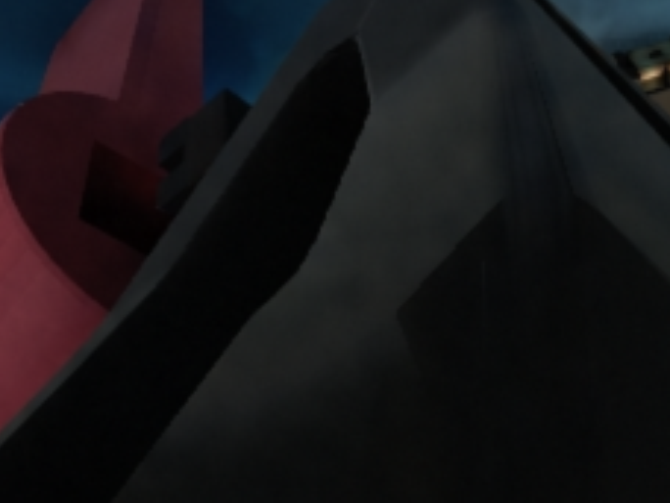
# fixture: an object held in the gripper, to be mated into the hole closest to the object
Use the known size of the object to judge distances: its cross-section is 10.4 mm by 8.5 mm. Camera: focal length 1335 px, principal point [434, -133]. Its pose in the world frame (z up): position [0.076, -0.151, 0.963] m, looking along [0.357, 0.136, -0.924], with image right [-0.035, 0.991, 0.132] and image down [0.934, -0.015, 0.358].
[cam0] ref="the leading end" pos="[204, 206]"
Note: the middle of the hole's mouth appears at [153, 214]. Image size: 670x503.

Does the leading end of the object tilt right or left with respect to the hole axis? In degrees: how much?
Left, 9°
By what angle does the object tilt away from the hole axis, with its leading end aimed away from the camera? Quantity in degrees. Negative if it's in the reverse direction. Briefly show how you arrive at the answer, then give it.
If it were straight, the object would be seen about 61° from end-on
It's seen about 61° from end-on
Its back end leans 61 - 61 = 0°
Final answer: 0
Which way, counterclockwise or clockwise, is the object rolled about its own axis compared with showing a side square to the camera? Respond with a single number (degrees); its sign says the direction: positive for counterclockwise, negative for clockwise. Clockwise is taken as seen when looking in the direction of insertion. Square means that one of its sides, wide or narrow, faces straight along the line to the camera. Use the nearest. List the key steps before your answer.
Across its leading end, its midline runs from [157, 175] to [248, 237]
Square to the camera, that would run from [165, 157] to [242, 256]
So it's rolled about 33° counterclockwise
Final answer: 33
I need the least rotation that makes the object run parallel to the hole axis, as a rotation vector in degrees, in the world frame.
[-3, -3, 8]
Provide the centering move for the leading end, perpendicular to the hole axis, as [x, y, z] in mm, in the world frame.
[-1.0, -1.3, -3.7]
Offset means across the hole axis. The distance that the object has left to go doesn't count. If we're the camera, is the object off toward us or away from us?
toward us
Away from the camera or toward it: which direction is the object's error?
Toward the camera.
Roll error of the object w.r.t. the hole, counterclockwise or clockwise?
Counterclockwise
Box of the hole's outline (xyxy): [78, 138, 219, 294]
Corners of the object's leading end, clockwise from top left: [158, 140], [247, 202], [250, 274], [155, 211]
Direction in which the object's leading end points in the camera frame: [-0.74, 0.64, 0.22]
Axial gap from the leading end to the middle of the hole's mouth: 5.2 mm
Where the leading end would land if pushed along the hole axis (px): [166, 250]
